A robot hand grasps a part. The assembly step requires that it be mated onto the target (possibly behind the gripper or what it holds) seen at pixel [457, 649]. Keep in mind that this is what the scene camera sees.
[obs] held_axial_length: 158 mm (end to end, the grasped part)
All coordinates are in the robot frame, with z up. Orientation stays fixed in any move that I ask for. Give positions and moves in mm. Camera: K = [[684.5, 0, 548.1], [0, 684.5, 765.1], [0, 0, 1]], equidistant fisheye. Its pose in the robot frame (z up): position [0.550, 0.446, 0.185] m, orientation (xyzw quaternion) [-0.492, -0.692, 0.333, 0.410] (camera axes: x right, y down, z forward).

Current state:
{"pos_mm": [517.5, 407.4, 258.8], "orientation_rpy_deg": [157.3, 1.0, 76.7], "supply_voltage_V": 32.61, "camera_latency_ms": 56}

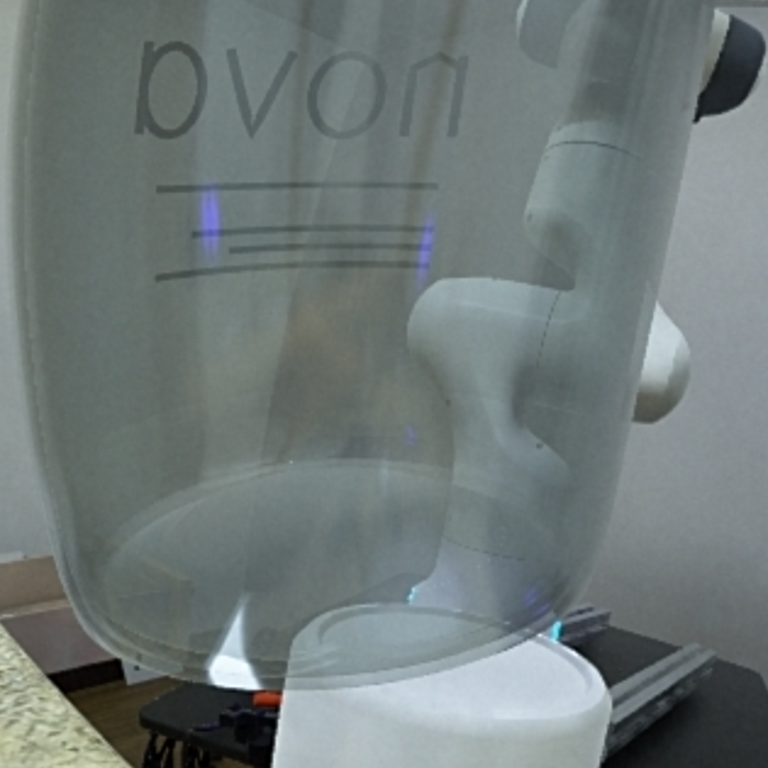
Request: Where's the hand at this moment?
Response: [517.5, 407.4, 258.8]
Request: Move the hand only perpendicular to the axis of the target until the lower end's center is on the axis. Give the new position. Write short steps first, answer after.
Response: Now at [517.5, 407.4, 258.8]
Move by [-0.7, 15.6, 0.0]
x: 517.5 - 0.7 = 516.8
y: 407.4 + 15.6 = 423.0
z: 258.8 + 0.0 = 258.8
Answer: [516.8, 423.0, 258.8]
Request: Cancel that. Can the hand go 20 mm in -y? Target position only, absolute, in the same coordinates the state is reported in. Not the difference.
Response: [517.5, 387.4, 258.8]
